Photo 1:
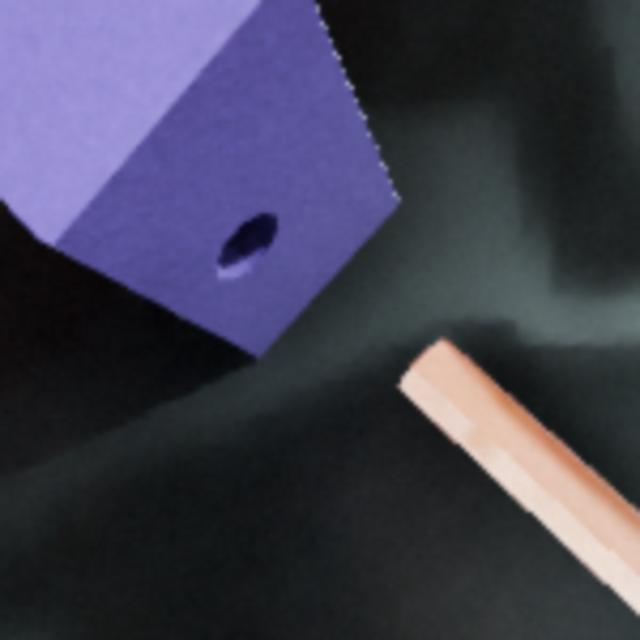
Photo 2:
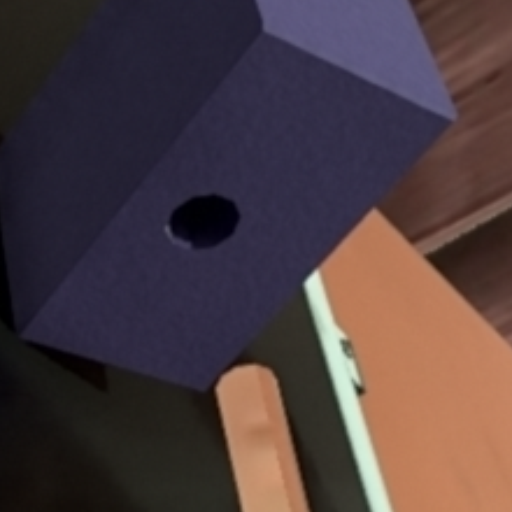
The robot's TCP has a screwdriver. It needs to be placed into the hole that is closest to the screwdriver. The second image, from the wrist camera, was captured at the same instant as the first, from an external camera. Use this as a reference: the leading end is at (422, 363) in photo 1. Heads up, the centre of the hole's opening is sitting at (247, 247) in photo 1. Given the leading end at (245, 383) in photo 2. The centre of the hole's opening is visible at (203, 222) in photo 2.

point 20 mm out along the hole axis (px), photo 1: (401, 387)
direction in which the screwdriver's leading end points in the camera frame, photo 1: [-0.66, -0.68, 0.34]
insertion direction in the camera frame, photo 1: [-0.67, -0.67, 0.32]
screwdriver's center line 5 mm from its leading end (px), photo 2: (255, 421)
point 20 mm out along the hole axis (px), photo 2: (240, 364)
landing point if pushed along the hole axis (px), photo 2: (210, 248)
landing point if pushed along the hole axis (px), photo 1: (276, 233)

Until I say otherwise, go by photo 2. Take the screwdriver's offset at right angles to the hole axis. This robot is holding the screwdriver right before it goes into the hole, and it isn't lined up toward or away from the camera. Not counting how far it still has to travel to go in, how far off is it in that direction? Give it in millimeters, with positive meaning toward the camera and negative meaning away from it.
-4.1 mm

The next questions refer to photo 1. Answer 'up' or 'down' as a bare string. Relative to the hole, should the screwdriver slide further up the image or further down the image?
down

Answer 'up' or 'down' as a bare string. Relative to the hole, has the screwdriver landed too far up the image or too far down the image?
up
